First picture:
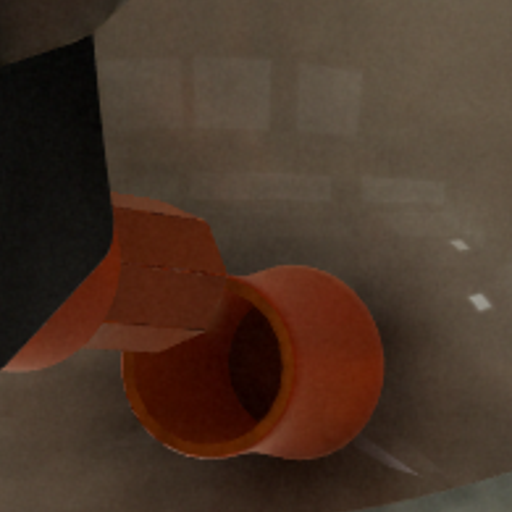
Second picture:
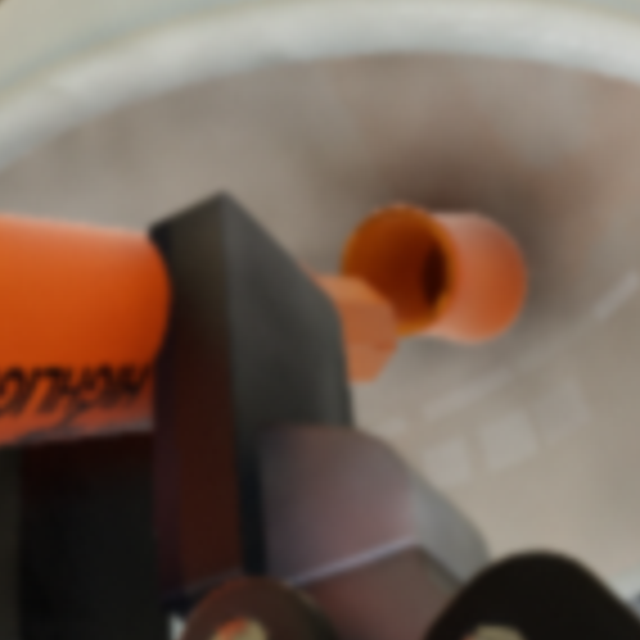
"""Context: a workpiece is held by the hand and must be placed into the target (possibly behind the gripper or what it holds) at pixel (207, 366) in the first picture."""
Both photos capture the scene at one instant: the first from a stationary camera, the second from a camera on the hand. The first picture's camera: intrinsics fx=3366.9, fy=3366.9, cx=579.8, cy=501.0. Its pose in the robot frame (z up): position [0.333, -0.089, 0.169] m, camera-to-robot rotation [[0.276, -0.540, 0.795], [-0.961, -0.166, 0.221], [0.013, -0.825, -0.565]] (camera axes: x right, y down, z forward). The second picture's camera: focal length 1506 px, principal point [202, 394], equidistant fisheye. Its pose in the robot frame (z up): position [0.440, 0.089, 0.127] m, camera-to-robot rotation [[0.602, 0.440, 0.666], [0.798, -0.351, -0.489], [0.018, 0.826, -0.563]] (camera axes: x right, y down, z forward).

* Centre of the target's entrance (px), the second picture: [396, 271]
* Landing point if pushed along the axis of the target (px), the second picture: [410, 333]
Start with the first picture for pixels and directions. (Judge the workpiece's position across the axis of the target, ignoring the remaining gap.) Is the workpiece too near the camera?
Yes
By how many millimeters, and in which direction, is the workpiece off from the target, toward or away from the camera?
2.5 mm toward the camera
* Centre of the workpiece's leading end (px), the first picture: [157, 276]
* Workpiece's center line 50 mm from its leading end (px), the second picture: [153, 331]
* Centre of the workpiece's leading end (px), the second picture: [347, 333]
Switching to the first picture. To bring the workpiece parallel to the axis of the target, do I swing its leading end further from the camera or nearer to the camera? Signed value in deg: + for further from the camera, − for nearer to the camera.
4
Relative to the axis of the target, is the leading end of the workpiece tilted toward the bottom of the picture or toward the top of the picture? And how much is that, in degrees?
Down, 2°
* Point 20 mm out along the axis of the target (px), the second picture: [332, 265]
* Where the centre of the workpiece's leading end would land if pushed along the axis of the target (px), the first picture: [232, 279]
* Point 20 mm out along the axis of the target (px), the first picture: [131, 369]
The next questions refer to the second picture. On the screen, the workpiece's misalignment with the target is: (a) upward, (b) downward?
(b) downward
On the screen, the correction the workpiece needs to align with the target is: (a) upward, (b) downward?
(a) upward
